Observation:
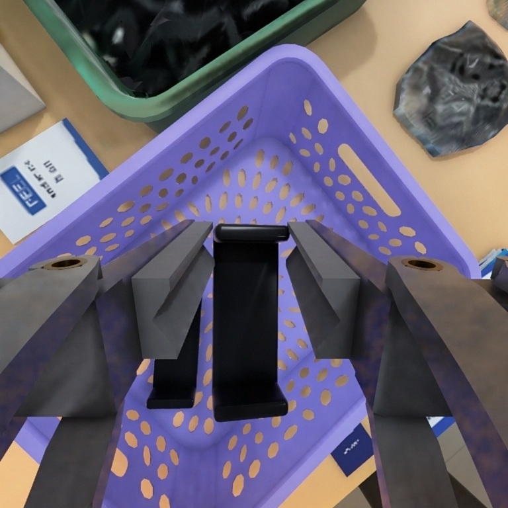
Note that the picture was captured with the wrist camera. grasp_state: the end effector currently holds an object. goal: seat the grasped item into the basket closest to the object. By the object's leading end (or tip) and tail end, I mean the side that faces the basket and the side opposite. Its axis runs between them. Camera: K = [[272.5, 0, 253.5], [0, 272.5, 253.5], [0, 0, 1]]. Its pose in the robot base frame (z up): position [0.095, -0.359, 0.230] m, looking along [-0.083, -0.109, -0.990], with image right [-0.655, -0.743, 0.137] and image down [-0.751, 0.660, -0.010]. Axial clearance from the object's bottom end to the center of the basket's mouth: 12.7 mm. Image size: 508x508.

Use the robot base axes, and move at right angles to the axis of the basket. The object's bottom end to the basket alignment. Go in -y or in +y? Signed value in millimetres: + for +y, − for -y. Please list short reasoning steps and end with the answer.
Move right ≈ 0.3 mm, along [-0.66, -0.75, 0.00]
Move down in the image ≈ -0.4 mm, along [-0.75, 0.66, 0.00]
y: 0.3 × -0.75 + -0.4 × 0.66 = -0.5 mm
So: -0.5
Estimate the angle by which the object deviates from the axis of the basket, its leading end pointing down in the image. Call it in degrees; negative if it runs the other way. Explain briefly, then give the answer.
Leading end at x=244, y=310
20 mm back along its center line: x=252, y=321
If it were straight, that would be at x=250, y=320
The difference has a component of 0.4 px down in the image
At about 2.57 px/mm, that's 0.4 / 2.57 = 0.2 mm
Its tail end leans asin(0.2 / 20) = 1° that way, so its leading end points up in the image
So: -1
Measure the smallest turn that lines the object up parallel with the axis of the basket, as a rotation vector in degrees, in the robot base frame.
[-1, 2, 0]
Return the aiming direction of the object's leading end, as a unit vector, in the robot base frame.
[0.03, 0.03, -1.00]
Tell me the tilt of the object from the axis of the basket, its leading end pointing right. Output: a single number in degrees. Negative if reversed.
-2
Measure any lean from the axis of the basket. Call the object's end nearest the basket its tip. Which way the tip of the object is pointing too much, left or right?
It points too much to the left.
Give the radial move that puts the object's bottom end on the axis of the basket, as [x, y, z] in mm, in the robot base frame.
[0.1, -0.5, 0.0]
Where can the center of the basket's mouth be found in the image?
x=242, y=304
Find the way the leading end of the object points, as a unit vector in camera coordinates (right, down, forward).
[-0.18, 0.00, 0.98]
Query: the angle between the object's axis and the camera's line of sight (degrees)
14
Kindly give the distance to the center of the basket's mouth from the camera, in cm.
14.1 cm
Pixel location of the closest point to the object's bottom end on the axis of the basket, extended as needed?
x=245, y=309
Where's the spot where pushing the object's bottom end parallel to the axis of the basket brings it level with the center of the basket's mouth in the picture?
x=242, y=305
